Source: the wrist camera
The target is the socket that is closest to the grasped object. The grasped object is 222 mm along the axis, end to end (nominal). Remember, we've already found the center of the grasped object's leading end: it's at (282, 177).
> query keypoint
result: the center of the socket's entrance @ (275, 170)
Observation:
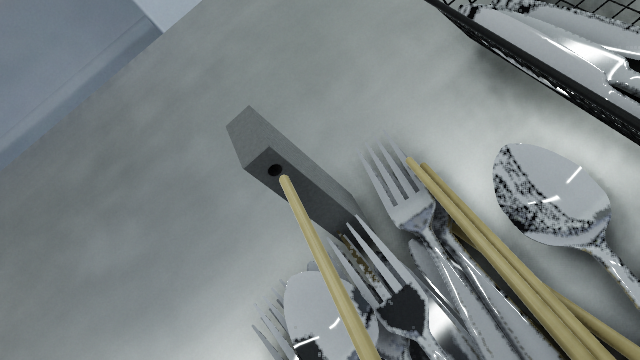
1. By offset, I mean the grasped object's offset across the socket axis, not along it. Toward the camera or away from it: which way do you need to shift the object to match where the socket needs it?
Away
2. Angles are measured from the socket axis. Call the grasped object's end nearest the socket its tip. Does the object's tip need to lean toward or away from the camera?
It needs to lean away from the camera.
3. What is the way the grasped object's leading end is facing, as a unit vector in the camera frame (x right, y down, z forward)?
[-0.37, -0.68, 0.64]
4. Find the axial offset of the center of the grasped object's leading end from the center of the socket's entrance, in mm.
12.2 mm
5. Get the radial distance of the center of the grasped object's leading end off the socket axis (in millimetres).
5.9 mm
